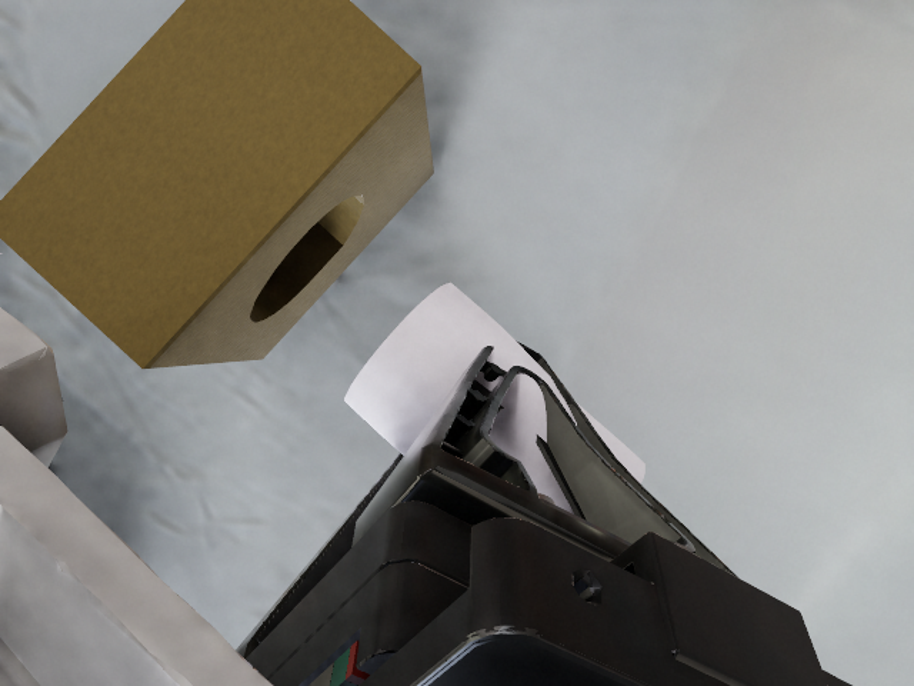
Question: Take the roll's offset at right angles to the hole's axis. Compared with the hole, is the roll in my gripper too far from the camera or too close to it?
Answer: It's too close to the camera.

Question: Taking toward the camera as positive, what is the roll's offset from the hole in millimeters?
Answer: 3.2 mm

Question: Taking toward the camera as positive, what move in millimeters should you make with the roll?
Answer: -3.2 mm

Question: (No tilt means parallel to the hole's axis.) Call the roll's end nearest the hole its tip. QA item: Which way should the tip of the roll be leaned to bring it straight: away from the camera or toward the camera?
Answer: The tip should be leaned 4.9° toward the camera.

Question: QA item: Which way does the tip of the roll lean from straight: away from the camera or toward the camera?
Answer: The tip leans 4.9° away from the camera.

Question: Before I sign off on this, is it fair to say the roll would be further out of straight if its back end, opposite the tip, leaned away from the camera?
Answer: No
